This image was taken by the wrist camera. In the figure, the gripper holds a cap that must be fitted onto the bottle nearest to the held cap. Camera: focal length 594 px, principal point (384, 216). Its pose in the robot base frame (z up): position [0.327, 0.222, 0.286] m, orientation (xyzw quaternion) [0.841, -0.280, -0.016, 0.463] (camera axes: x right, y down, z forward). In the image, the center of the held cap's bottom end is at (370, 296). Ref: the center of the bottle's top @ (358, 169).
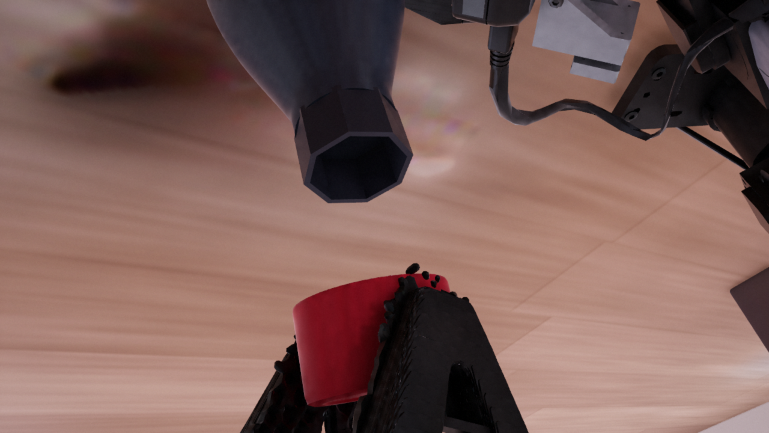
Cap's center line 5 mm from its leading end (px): (375, 320)
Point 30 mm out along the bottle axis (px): (388, 277)
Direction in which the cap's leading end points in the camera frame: [-0.19, -0.93, 0.32]
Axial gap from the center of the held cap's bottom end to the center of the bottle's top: 33 mm
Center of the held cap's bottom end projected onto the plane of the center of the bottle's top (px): (339, 174)
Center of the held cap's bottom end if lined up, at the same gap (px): (392, 290)
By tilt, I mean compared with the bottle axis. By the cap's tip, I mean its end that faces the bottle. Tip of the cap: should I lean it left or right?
Left.
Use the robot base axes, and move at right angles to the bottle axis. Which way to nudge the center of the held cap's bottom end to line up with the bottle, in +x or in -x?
+x
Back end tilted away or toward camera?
away
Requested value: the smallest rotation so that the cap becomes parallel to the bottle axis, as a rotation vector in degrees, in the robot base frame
[-13, 10, 0]
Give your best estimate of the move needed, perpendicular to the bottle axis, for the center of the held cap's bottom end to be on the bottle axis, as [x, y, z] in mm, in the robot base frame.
[4.2, -1.9, 0.0]
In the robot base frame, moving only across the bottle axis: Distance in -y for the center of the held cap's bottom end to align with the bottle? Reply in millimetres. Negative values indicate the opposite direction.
2
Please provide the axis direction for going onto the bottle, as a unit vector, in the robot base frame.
[0.00, 0.00, -1.00]
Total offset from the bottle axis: 5 mm
